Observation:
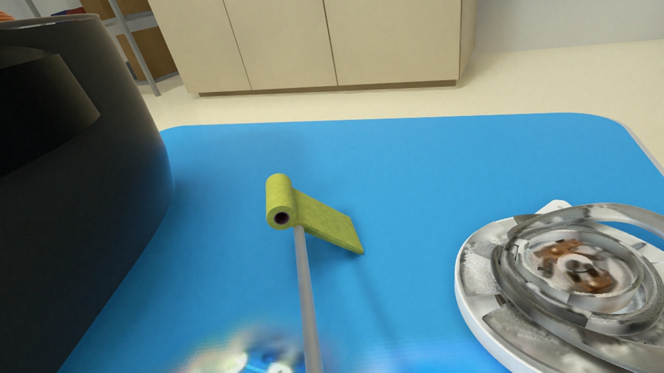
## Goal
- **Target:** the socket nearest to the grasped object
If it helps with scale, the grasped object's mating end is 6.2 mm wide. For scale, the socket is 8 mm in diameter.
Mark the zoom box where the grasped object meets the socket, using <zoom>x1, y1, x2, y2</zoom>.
<zoom>250, 200, 350, 300</zoom>
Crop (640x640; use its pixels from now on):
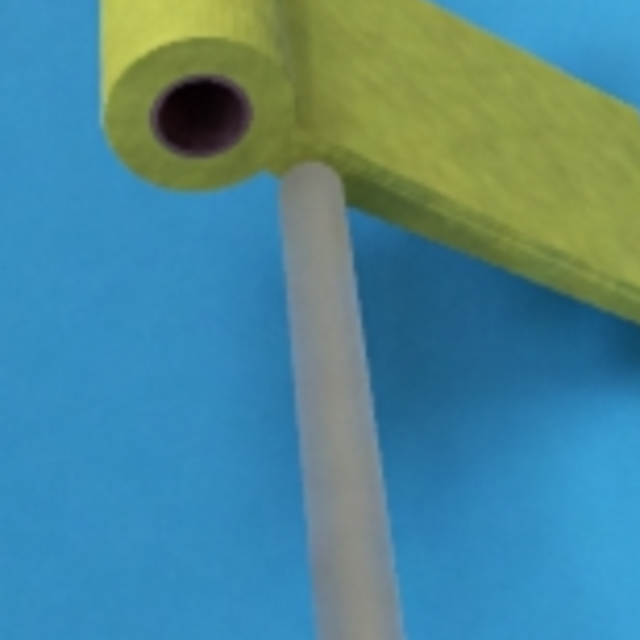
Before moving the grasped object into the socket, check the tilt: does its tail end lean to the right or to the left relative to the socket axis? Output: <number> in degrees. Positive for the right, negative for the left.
-1
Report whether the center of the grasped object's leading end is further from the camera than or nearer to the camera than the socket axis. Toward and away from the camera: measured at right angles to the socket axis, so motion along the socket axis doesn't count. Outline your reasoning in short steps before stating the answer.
Leading end at x=310, y=187, socket at x=201, y=116
Gap along the axis ≈ 1.4 mm
Pushed straight in, it lands at x=308, y=177
Its miss has a component of 75.6 px further from the camera
Scale that way ≈ 8.63 px/mm
Offset = 75.6 / 8.63 = 8.8 mm
Answer: Further
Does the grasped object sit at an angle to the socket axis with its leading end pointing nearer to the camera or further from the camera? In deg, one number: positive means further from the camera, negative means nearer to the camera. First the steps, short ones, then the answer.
If it were straight, the grasped object would be seen about 38° from end-on
It's seen about 33° from end-on
Its tail end leans 38 - 33 = 5° nearer to the camera, so its leading end points further from the camera
Answer: +5
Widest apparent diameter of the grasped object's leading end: 64 px
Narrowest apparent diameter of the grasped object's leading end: 54 px
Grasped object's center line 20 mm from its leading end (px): x=325, y=314
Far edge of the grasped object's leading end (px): x=313, y=214
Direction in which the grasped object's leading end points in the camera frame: [-0.16, -0.42, 0.89]
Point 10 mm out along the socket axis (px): x=207, y=183
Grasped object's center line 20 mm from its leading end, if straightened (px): x=332, y=331
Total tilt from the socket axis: 6 degrees
